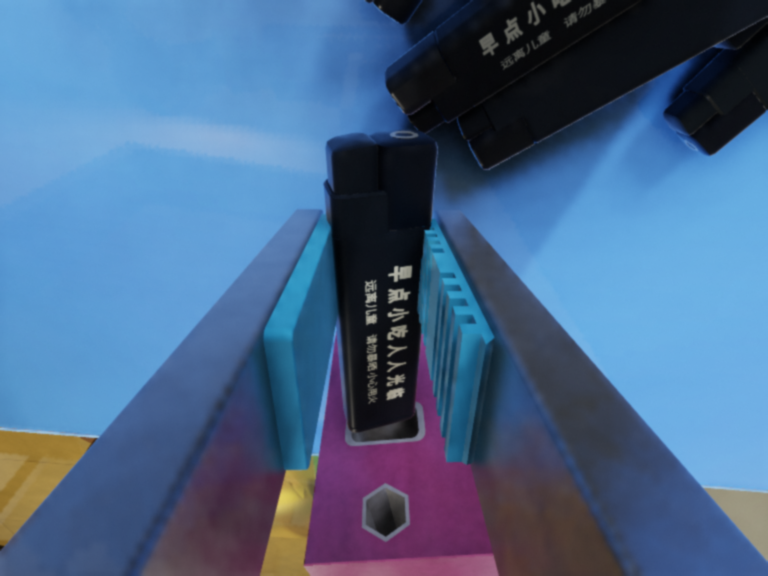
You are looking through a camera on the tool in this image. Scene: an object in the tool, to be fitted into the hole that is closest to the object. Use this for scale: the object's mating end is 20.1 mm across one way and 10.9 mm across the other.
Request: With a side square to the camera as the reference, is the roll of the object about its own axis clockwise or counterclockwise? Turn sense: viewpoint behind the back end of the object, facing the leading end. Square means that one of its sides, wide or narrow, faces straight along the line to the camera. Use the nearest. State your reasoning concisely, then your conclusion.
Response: Across its leading end, its midline runs from (345, 420) to (410, 404)
Square to the camera, that would run from (345, 412) to (412, 411)
So it's rolled about 16° counterclockwise
Answer: Counterclockwise

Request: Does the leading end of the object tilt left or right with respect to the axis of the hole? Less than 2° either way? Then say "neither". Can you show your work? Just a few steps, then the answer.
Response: Leading end at (378, 412)
50 mm back along its center line: (378, 271)
If it were straight, that would be at (347, 276)
The difference has a component of 31.1 px right
At about 4.55 px/mm, that's 31.1 / 4.55 = 6.8 mm
Its back end leans asin(6.8 / 50) = 8° that way, so its leading end points left
Answer: Left

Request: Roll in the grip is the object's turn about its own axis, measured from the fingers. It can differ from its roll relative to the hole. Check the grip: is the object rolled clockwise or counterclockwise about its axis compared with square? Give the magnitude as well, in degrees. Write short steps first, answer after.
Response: Across its leading end, its midline runs from (345, 420) to (410, 404)
Square in the fingers, that would run from (345, 412) to (412, 411)
So it's rolled about 16° counterclockwise
Answer: 16° counterclockwise

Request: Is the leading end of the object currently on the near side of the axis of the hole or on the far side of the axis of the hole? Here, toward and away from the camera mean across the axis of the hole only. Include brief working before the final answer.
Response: Leading end at (378, 412), hole at (384, 422)
Gap along the axis ≈ 9.9 mm
Pushed straight in, it lands at (383, 430)
Its miss has a component of 7.3 px to the near side
Scale that way ≈ 2.79 px/mm
Offset = 7.3 / 2.79 = 2.6 mm
Answer: Near side

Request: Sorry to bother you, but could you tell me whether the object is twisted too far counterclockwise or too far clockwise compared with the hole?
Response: Counterclockwise

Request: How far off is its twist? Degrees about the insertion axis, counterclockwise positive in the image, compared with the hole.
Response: +16

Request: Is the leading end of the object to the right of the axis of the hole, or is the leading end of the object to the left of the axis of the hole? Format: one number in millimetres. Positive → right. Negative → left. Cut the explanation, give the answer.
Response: -1.0

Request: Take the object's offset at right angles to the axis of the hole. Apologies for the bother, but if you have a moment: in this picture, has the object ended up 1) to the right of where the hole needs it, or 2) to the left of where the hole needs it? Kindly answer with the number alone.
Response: 2

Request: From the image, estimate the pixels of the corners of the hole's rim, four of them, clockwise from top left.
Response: (353, 409), (416, 403), (419, 437), (350, 442)

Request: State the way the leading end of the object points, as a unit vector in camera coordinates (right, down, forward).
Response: [-0.01, 0.81, 0.58]

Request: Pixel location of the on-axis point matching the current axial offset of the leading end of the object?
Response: (380, 404)
